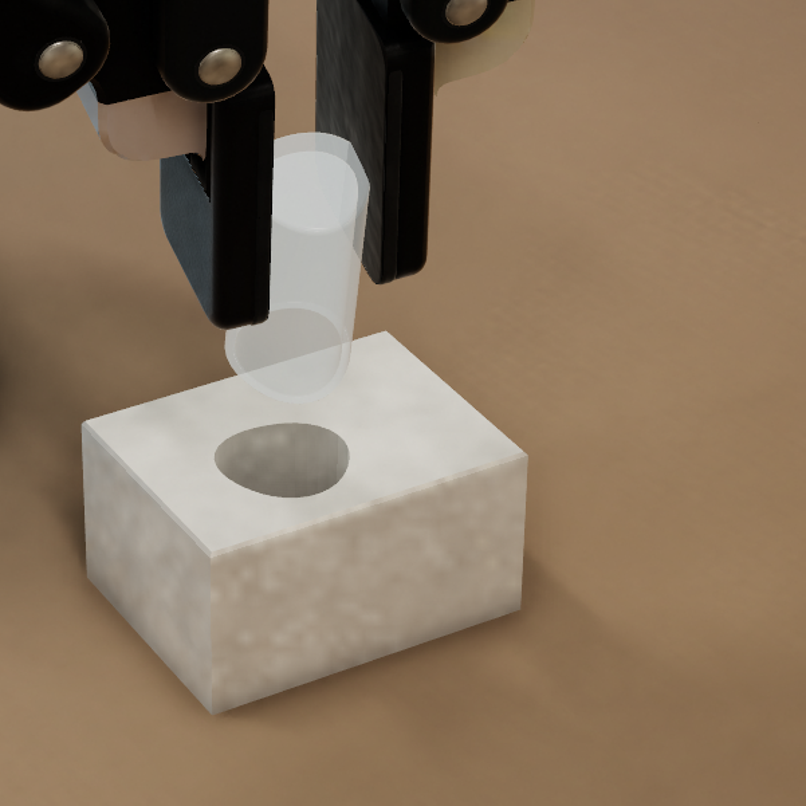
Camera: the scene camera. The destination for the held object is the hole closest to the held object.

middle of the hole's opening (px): (284, 459)
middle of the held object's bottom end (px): (290, 351)
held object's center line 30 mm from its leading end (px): (306, 200)
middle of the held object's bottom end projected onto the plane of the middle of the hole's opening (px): (289, 459)
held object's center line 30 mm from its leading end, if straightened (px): (290, 135)
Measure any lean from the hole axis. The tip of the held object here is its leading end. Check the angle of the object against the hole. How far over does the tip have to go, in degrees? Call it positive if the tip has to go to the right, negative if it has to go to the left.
+4°
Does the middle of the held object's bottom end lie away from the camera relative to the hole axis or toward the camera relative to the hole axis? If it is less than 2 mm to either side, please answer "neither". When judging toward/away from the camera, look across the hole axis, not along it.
neither
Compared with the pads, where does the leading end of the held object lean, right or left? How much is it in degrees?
0°
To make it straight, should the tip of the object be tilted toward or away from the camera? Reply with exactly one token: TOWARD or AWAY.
TOWARD
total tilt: 23°
